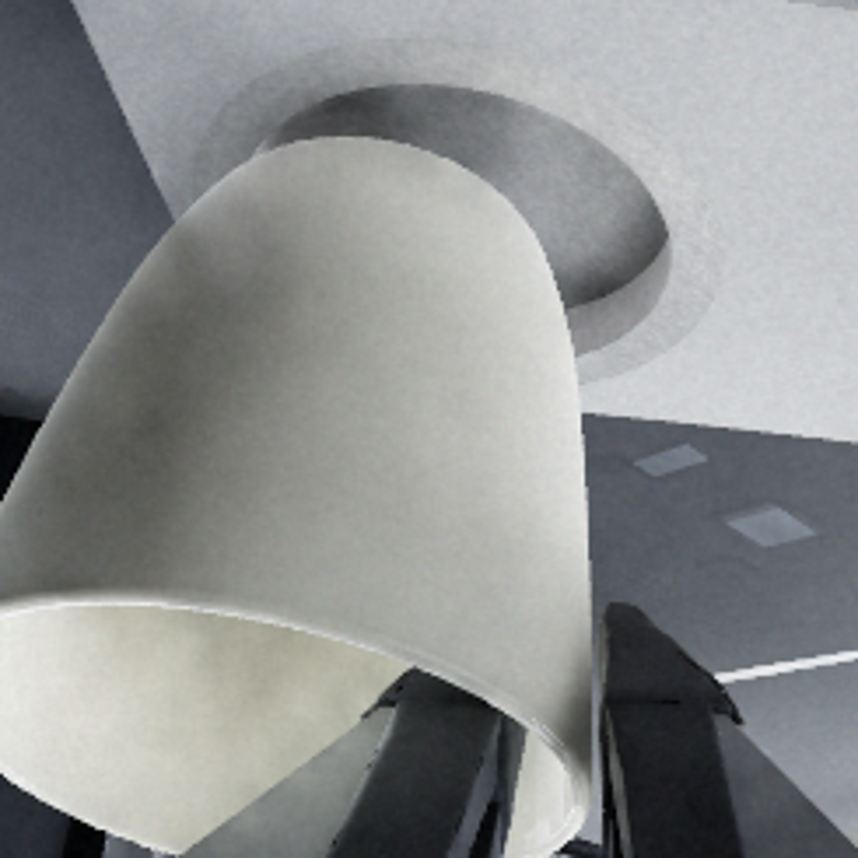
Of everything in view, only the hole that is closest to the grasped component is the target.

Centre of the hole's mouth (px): [451, 246]
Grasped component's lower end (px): [368, 283]
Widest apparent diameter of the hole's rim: 435 px
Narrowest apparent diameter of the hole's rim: 273 px
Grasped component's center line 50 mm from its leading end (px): [306, 527]
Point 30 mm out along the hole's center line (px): [416, 400]
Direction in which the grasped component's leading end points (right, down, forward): [0.08, -0.82, 0.57]
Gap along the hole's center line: 6.7 mm
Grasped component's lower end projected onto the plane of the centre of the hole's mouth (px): [376, 252]
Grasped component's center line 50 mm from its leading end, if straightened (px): [296, 561]
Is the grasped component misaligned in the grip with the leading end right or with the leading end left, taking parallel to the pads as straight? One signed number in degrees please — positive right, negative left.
1.0
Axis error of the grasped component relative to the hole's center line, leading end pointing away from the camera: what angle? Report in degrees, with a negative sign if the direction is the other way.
12.3
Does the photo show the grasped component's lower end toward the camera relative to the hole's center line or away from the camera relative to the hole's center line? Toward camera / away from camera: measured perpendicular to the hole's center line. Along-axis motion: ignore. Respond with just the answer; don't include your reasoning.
Away
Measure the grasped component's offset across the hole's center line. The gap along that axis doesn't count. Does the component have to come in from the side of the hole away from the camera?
Yes
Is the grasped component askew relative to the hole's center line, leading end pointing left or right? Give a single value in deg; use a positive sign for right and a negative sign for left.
-0.8
